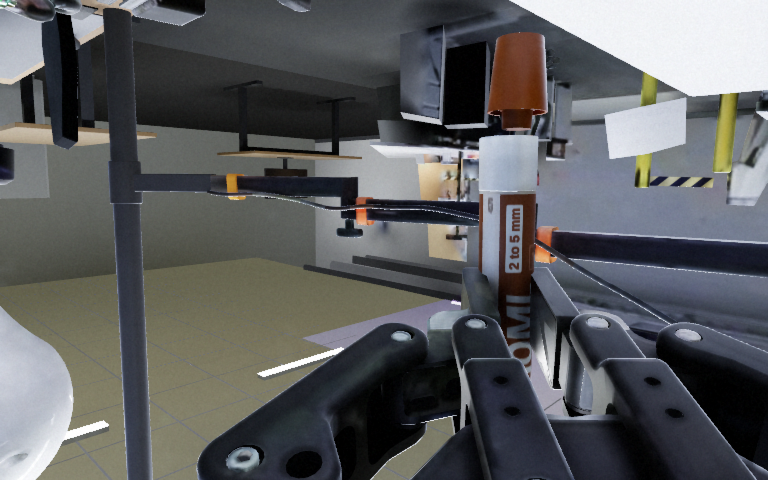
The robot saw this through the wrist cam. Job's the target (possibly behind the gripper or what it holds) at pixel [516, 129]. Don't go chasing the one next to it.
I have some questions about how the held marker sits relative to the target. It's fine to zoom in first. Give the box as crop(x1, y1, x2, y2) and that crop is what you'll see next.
crop(420, 90, 580, 250)
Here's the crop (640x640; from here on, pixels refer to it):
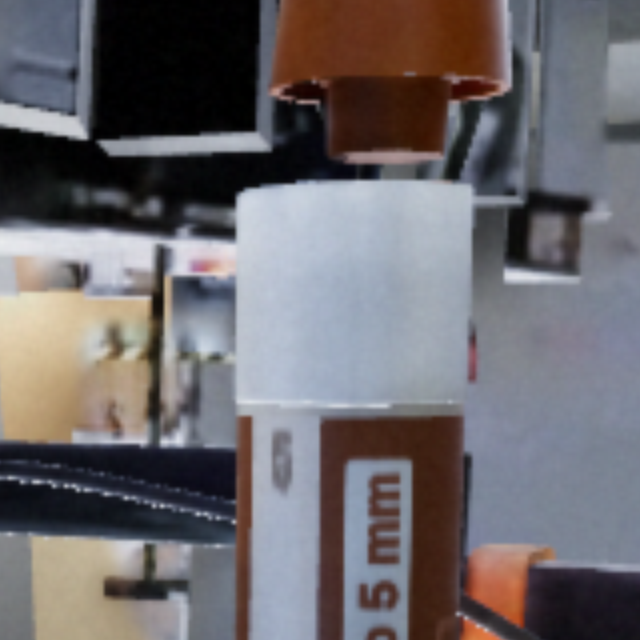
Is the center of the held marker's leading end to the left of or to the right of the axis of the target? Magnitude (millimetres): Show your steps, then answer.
Leading end at (353, 189), target at (385, 157)
Gap along the axis ≈ 3.0 mm
Pushed straight on, it lands at (355, 150)
Its miss has a component of 30.4 px left
Scale that way ≈ 13.06 px/mm
Offset = 30.4 / 13.06 = 2.3 mm
Answer: 2.3 mm left
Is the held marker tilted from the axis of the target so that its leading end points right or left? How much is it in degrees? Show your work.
Leading end at (353, 189)
30 mm back along its center line: (346, 572)
If it were straight, that would be at (339, 572)
The difference has a component of 7.2 px right
At about 12.92 px/mm, that's 7.2 / 12.92 = 0.6 mm
Its rear end leans asin(0.6 / 30) = 1° that way, so its leading end points left
Answer: 1° left
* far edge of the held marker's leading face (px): (354, 197)
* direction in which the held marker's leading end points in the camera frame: [-0.01, -0.99, -0.12]
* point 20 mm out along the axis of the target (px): (375, 407)
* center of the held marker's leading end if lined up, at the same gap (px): (384, 195)
